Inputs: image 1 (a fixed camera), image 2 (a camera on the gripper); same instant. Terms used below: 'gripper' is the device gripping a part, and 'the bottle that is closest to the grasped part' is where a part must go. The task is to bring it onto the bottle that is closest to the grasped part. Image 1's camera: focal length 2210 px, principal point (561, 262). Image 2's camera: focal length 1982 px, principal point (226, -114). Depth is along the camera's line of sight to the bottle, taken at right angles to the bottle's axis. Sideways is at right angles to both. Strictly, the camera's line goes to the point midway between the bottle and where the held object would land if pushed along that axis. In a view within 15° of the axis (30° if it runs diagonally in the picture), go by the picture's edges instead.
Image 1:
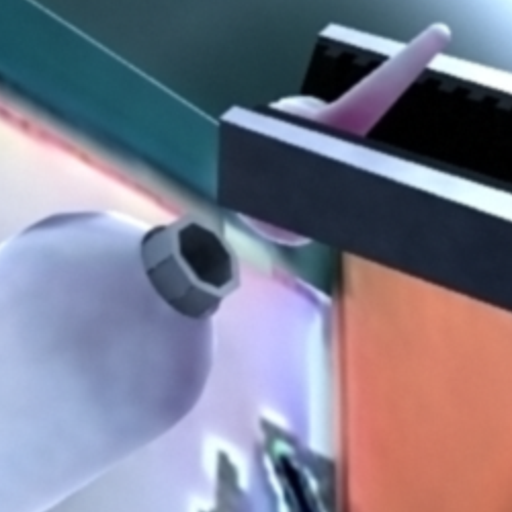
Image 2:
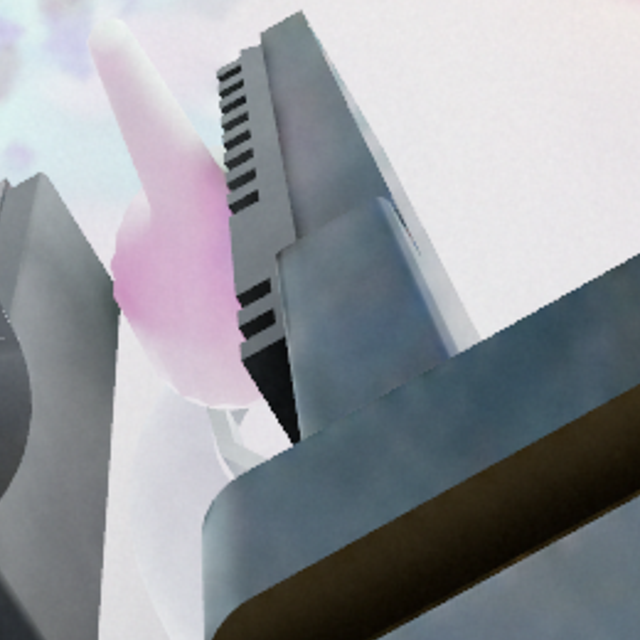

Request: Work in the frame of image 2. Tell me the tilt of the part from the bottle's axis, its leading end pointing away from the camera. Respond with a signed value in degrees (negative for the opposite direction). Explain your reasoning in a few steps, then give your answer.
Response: If it were straight, the part would be seen about 27° from end-on
It's seen about 34° from end-on
Its back end leans 34 - 27 = 7° further from the camera, so its leading end points nearer to the camera
Final answer: -7
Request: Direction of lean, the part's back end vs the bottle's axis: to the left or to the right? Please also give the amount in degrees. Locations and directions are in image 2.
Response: 1 deg left
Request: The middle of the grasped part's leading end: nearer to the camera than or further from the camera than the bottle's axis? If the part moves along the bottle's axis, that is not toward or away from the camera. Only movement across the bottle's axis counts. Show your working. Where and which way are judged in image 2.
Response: Image 2: leading end at (248, 312), bottle at (281, 402)
Image 1: leading end at (268, 194), bottle at (205, 255)
Let g be the gap along the axis, d the offset away from image 2's camera, and s the offset to the right in image 2
s ≈ 0.9 mm
In image 2 it looks 6.9 mm out along the axis: 0.41 g + 0.91 d - 0.01 s = 6.9
In image 1 it looks 11.1 mm out along the axis: 0.82 g - 0.09 d + 0.57 s = 11.1
Solving: g = 13.1 mm, d = 1.7 mm
Final answer: further
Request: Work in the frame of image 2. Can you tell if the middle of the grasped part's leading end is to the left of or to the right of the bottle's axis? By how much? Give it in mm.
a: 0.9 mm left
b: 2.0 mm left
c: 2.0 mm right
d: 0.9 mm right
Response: d
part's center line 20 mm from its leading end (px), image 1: (364, 103)
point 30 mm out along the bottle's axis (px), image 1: (366, 142)
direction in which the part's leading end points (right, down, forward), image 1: [-0.67, 0.55, 0.50]
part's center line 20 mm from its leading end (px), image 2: (168, 165)
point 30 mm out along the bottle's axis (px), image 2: (194, 236)
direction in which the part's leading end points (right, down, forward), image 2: [0.28, 0.65, 0.70]
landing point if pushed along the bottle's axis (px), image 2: (282, 380)
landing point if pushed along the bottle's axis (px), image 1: (199, 243)
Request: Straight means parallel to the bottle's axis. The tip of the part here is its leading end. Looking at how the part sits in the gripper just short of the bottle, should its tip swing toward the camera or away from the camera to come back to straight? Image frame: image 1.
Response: Its tip should swing 2° toward the camera.
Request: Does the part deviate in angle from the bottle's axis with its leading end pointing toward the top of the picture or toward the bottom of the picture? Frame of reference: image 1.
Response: down
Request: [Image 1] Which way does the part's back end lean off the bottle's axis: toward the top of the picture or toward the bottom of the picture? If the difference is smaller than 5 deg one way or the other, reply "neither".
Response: up
